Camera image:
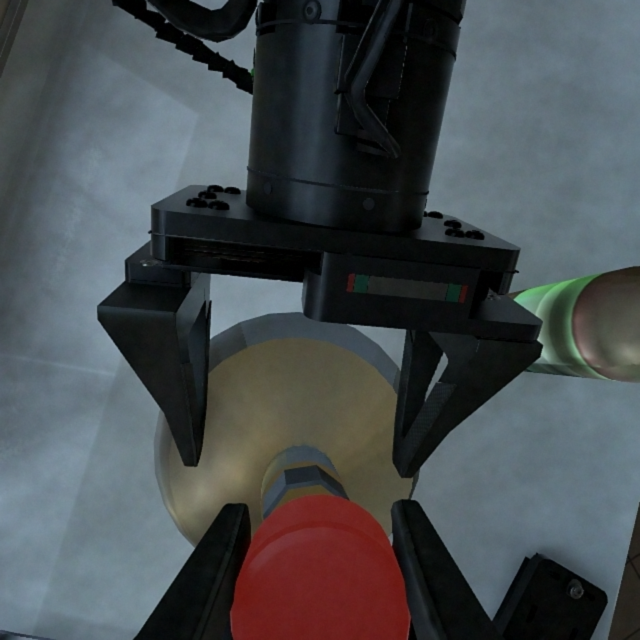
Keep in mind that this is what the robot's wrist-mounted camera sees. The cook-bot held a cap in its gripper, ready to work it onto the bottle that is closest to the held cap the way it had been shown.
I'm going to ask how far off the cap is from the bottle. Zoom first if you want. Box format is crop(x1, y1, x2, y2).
crop(140, 320, 460, 640)
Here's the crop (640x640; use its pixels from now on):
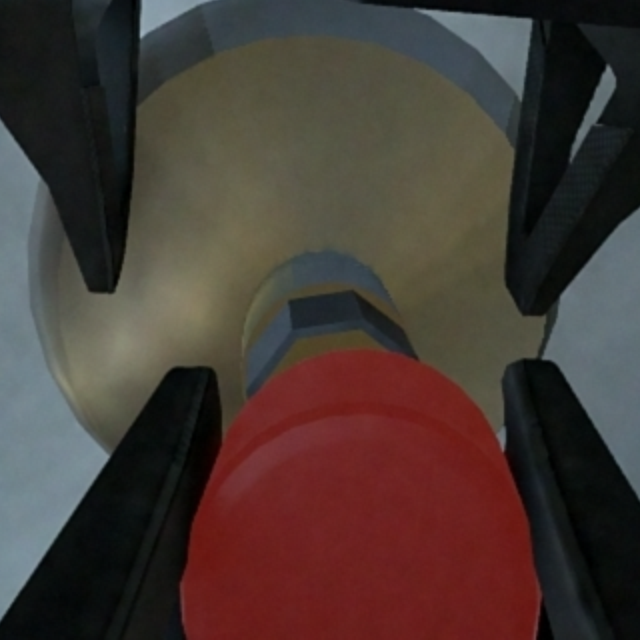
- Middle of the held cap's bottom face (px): (361, 494)
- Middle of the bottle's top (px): (338, 413)
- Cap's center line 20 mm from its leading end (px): (360, 600)
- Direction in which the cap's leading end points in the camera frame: [0.00, 0.08, 1.00]
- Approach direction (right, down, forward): [-0.11, 0.05, 0.99]
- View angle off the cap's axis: 24°
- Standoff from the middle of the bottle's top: 30.6 mm
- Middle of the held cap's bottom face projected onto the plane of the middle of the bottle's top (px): (337, 391)
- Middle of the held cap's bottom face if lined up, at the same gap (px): (362, 523)
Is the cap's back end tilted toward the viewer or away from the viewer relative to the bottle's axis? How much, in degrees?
Toward, 3°
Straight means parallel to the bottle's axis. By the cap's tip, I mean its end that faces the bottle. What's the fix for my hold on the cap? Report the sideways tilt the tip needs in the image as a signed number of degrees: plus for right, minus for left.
-6°
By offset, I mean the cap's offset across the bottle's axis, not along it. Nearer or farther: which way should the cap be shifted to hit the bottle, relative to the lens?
Farther
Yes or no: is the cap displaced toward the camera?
Yes
